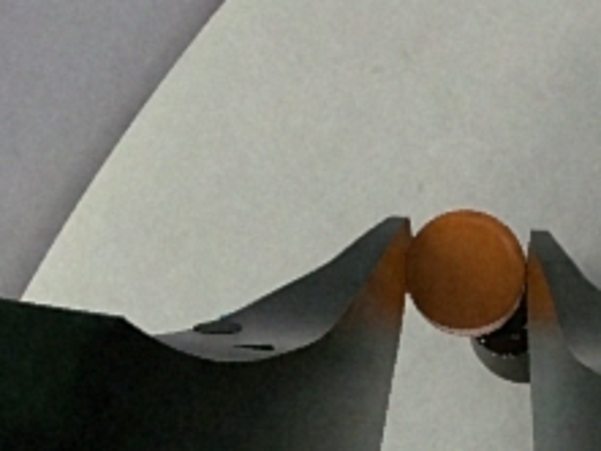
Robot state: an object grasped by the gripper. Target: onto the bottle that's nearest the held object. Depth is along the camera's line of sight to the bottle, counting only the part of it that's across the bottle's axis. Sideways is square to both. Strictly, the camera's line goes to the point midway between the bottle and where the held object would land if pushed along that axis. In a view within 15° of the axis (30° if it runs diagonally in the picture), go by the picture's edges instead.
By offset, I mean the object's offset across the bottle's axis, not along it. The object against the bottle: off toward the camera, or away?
toward the camera
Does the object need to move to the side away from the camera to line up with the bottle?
Yes
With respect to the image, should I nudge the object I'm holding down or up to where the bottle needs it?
down
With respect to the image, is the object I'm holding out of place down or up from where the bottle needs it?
up
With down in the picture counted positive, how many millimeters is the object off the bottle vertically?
-2.2 mm
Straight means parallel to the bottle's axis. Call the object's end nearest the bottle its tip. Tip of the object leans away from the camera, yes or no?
Yes
